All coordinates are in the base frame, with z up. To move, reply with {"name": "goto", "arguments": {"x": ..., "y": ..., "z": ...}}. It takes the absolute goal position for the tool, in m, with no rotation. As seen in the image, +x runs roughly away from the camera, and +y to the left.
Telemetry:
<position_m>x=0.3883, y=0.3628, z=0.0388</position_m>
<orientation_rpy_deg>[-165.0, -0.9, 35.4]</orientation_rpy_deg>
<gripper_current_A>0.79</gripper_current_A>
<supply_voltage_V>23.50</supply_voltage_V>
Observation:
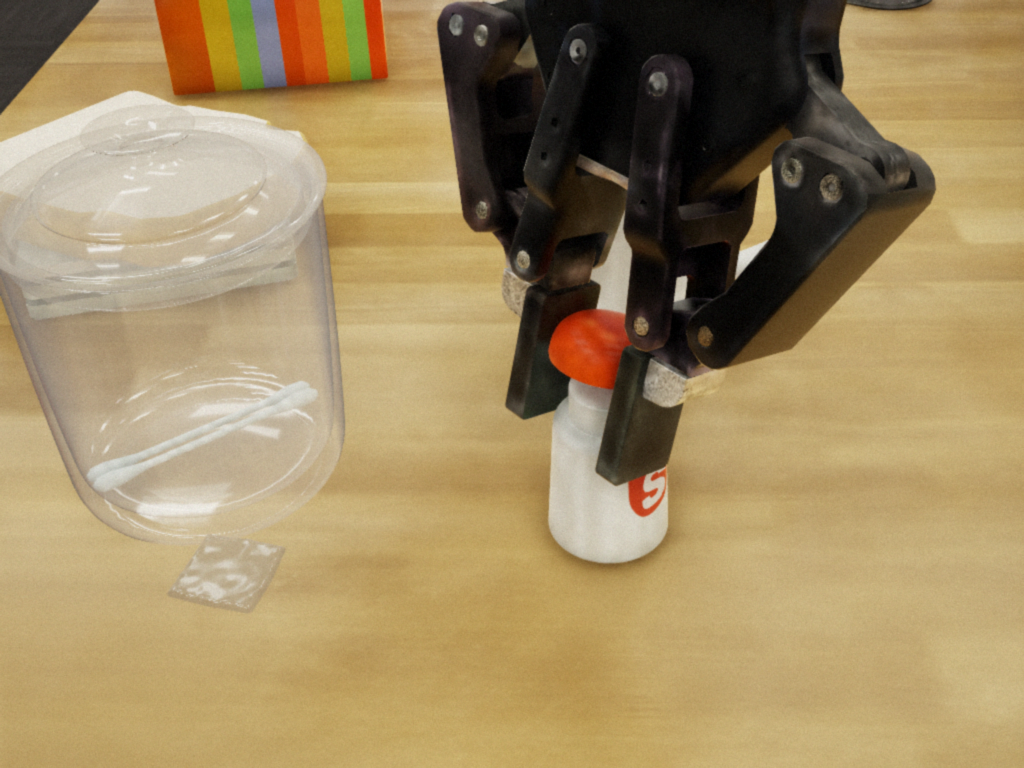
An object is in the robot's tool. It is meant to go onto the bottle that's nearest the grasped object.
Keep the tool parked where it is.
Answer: {"name": "goto", "arguments": {"x": 0.3883, "y": 0.3628, "z": 0.0388}}

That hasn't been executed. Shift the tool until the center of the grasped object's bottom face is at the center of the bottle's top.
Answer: {"name": "goto", "arguments": {"x": 0.3899, "y": 0.3610, "z": 0.0305}}
